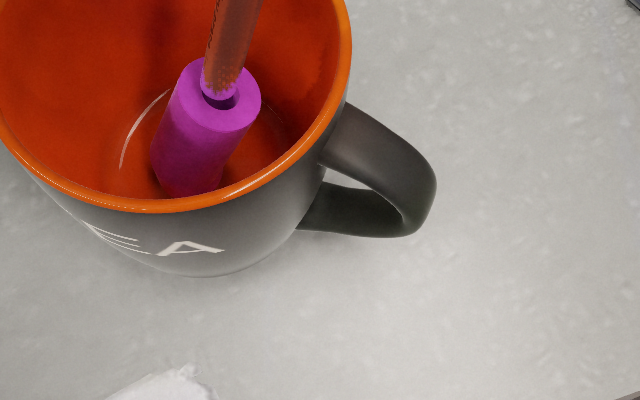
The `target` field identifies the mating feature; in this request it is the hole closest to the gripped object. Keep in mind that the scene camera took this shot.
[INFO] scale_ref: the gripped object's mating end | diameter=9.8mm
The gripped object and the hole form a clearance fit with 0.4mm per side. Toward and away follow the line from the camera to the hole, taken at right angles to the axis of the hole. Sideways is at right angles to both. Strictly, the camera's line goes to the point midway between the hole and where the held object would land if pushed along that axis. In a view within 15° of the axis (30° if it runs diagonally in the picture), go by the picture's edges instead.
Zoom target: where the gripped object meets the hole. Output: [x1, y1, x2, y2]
[130, 0, 280, 150]
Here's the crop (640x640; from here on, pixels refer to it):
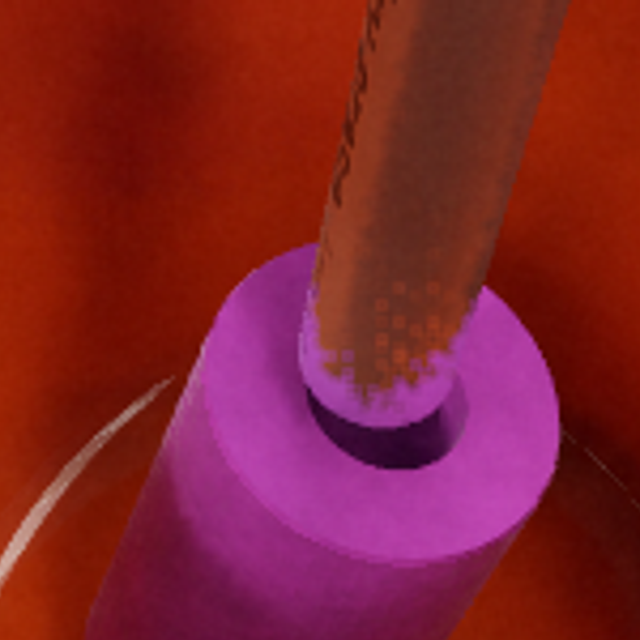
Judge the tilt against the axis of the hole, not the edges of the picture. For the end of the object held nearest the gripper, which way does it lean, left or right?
left
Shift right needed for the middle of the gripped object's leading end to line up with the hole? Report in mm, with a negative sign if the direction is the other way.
1.6
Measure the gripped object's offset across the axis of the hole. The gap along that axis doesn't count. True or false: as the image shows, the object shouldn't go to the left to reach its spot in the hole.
True
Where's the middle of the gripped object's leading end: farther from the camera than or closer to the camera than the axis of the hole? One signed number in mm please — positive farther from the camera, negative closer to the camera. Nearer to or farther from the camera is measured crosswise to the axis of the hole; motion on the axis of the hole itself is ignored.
-1.9
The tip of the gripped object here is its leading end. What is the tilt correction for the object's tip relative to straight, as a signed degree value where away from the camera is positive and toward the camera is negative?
-5°
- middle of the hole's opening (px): (387, 396)
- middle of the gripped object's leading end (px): (376, 362)
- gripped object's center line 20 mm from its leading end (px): (419, 192)
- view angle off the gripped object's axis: 29 degrees
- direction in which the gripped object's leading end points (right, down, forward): [-0.25, 0.33, 0.91]
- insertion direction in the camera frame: [-0.38, 0.36, 0.85]
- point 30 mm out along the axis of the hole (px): (529, 134)
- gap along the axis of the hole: 5.6 mm
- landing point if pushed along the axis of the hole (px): (353, 406)
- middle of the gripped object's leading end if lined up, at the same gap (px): (411, 352)
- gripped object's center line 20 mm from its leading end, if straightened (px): (468, 187)
